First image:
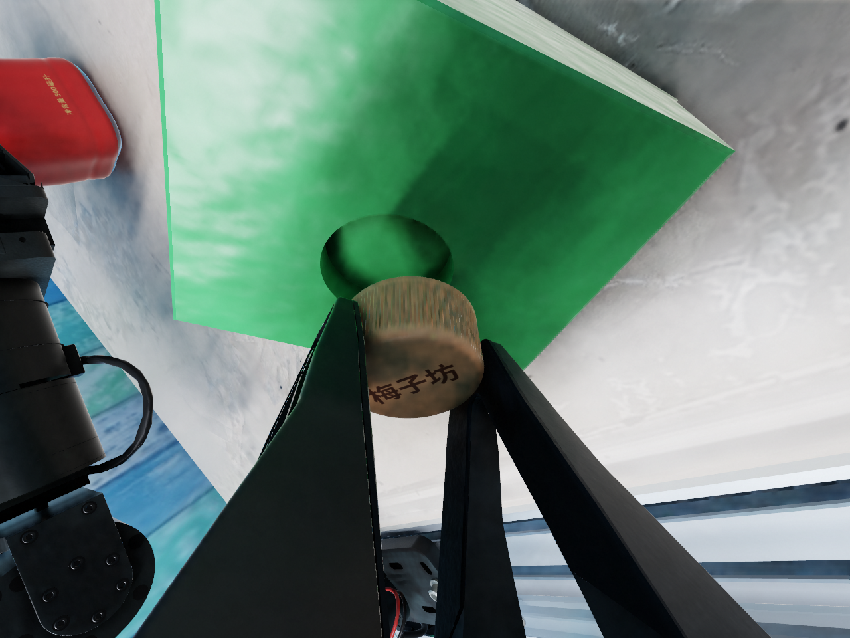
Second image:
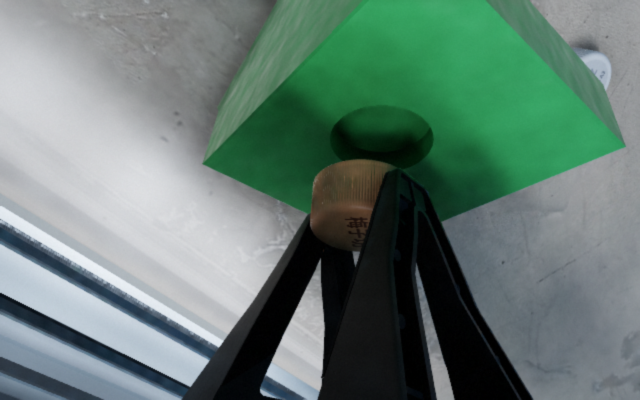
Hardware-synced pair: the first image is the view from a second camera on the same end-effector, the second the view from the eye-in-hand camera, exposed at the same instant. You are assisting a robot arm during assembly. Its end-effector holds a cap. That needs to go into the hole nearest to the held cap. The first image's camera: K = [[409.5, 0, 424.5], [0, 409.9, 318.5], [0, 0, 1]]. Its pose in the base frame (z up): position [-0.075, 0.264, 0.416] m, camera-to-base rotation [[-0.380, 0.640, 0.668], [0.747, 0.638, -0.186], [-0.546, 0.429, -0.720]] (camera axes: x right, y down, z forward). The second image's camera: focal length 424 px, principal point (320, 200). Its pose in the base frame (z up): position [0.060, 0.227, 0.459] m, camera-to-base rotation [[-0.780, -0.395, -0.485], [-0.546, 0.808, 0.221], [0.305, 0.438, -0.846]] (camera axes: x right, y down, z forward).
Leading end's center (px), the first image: (409, 327)
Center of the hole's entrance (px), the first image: (387, 271)
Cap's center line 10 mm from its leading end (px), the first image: (410, 362)
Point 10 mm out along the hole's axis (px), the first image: (386, 300)
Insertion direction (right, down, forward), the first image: [-0.03, -0.73, 0.68]
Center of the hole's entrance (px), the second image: (380, 142)
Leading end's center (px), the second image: (362, 188)
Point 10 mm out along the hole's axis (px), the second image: (380, 167)
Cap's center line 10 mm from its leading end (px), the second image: (361, 216)
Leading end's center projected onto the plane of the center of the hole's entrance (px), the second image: (364, 149)
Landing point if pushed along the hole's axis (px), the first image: (409, 281)
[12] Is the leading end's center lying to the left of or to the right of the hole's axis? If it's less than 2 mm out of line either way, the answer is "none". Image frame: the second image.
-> Left
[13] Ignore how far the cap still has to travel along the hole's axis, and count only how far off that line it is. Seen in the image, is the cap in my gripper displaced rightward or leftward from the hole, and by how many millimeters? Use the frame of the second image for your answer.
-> Leftward, 5 mm
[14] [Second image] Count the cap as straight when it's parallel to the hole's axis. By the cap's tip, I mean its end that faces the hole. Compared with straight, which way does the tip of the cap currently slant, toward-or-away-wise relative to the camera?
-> Toward the camera
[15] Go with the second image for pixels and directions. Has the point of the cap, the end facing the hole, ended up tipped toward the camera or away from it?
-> Toward the camera
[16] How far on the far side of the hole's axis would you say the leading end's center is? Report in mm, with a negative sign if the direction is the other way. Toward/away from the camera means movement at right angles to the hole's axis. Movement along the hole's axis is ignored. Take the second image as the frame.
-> 4
